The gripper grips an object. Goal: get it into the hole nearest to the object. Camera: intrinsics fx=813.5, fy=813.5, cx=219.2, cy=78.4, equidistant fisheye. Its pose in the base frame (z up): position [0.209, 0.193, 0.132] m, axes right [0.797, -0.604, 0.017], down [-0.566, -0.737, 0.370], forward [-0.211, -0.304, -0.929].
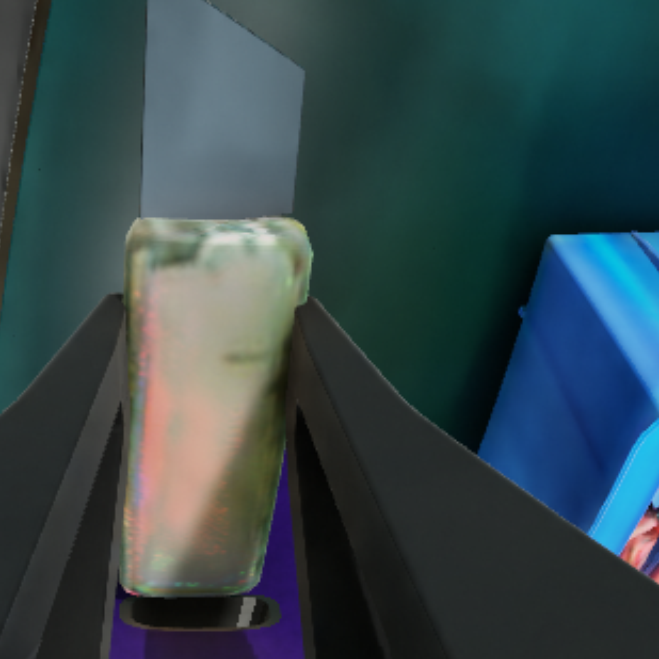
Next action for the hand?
Move the object 0.29 cm to the right and 0.15 cm toward the viewer. Then guide it straight in.

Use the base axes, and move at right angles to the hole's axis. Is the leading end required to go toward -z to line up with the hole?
No

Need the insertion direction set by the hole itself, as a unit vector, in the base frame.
[-0.68, -0.73, 0.00]

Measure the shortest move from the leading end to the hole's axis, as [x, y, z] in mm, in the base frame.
[2.0, -1.9, 1.8]

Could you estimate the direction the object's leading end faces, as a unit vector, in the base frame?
[-0.66, -0.75, 0.02]

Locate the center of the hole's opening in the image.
(200, 612)

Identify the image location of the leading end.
(188, 586)

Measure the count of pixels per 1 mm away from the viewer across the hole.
4.4

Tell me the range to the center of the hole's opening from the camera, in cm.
15.8 cm

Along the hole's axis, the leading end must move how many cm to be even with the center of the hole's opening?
0.61 cm

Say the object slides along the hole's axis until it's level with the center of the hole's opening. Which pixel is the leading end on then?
(185, 603)
